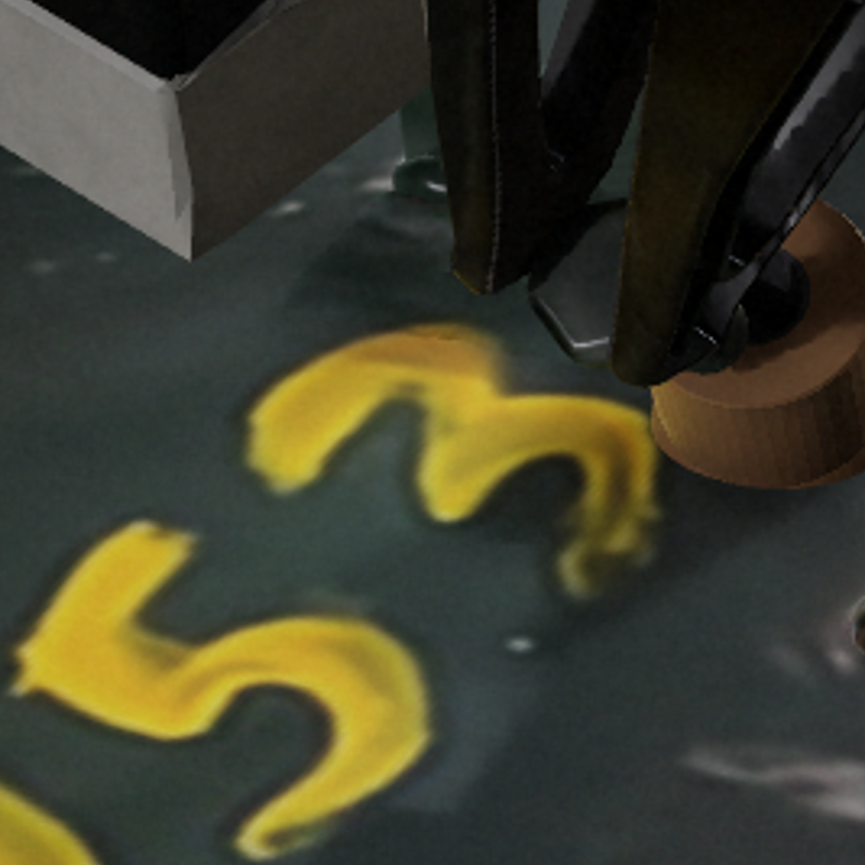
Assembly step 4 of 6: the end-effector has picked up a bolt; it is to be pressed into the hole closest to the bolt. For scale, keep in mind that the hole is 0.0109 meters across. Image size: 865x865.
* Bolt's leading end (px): (709, 333)
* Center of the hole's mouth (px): (753, 293)
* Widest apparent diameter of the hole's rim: 103 px
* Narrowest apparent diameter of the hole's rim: 89 px
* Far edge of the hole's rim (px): (743, 250)
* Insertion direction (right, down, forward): [0.18, 0.41, 0.90]
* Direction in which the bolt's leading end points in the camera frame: [0.36, 0.12, 0.92]
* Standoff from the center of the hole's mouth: 4 mm
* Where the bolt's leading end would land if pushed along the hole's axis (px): (713, 350)

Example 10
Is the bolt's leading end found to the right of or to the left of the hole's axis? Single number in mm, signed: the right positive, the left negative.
-6

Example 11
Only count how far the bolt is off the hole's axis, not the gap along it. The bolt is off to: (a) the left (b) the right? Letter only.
a

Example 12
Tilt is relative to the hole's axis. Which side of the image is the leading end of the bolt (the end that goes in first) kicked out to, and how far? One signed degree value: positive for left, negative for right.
-14.2°

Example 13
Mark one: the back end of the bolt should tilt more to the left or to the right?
right

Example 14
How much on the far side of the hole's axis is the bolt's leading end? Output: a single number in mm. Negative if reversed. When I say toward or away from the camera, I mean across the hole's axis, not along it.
-6

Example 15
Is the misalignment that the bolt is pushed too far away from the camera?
No

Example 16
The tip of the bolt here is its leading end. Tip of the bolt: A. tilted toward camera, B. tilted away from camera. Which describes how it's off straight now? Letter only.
B

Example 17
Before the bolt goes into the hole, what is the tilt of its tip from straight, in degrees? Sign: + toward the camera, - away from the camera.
-14.1°
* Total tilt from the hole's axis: 19.9°
